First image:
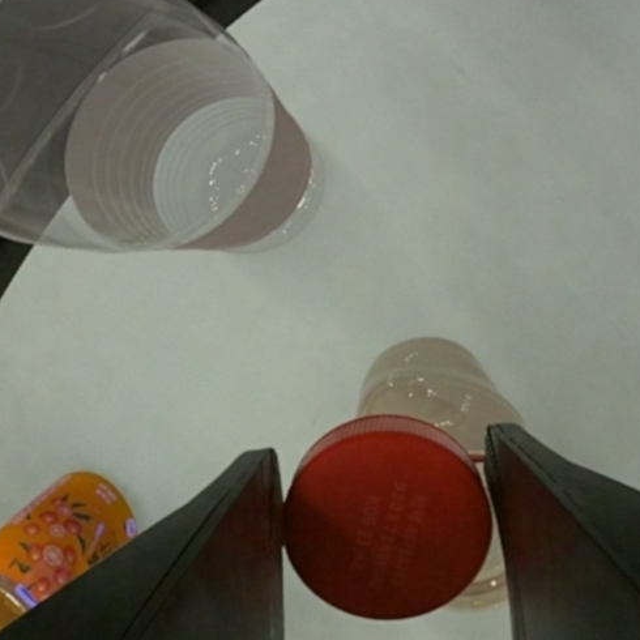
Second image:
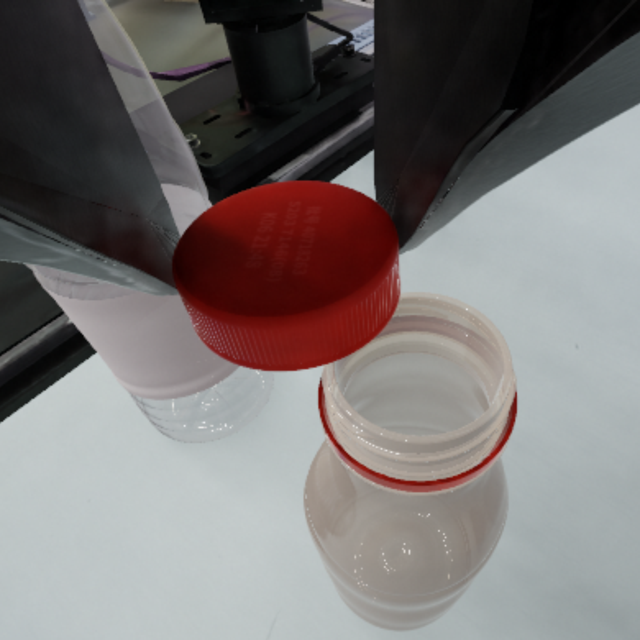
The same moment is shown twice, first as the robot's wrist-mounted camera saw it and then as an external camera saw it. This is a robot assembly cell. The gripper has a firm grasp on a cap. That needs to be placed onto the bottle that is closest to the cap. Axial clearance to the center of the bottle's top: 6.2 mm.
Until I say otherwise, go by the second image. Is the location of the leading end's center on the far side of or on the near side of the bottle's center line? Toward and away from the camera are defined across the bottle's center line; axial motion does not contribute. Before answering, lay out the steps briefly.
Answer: The second image: leading end at (296, 289), bottle at (418, 358)
The first image: leading end at (387, 510), bottle at (477, 557)
Let g be the gap along the axis, d the offset away from the second image's camera, and s the offset to the right in the second image
s ≈ -21.6 mm
In the second image it looks 11.7 mm out along the axis: 0.58 g + 0.79 d + 0.17 s = 11.7
In the first image it looks -13.9 mm out along the axis: 0.58 g - 0.76 d + 0.29 s = -13.9
Solving: g = 6.3 mm, d = 14.8 mm
Final answer: Far side

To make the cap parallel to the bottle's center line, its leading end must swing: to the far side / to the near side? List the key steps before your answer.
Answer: Leading end at (296, 289)
10 mm back along its center line: (286, 247)
If it were straight, that would be at (286, 249)
The difference has a component of 2.5 px to the far side
At about 3.82 px/mm, that's 2.5 / 3.82 = 0.7 mm
Its tail end leans asin(0.7 / 10) = 4° that way, so its leading end points to the near side
Final answer: Far side

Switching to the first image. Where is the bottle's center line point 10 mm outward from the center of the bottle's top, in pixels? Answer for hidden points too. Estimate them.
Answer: (484, 583)

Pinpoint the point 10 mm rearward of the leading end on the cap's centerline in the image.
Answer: (387, 533)

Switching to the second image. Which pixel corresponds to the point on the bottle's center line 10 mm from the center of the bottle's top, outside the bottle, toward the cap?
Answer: (420, 324)

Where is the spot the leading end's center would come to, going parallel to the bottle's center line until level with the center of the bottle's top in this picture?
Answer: (301, 310)

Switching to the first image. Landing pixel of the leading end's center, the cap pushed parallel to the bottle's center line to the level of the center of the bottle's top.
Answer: (387, 496)
